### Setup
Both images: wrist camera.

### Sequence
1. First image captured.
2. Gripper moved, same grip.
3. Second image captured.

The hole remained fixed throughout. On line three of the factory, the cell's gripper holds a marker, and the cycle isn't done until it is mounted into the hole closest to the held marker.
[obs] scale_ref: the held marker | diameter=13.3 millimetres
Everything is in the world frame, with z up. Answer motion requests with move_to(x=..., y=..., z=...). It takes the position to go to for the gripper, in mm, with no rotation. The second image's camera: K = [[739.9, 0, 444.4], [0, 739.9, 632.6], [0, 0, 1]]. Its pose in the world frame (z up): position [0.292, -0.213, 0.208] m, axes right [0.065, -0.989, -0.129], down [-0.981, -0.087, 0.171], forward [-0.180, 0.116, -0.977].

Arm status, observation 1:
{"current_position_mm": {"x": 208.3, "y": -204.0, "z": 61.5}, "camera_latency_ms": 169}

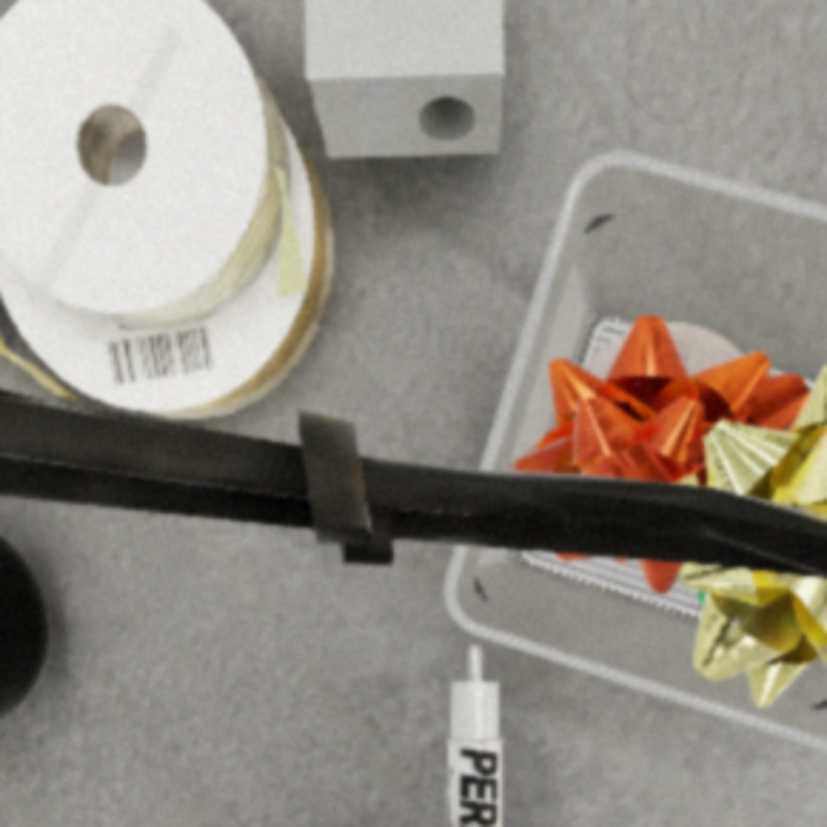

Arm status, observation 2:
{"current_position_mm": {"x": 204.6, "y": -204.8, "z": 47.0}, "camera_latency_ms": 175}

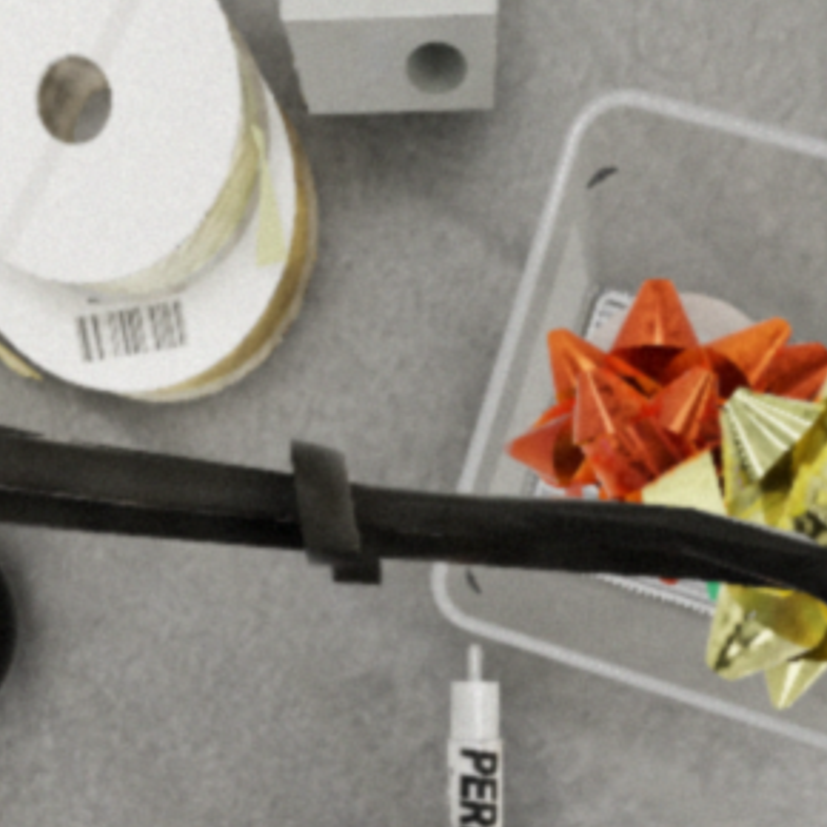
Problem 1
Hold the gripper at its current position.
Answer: move_to(x=204.6, y=-204.8, z=47.0)
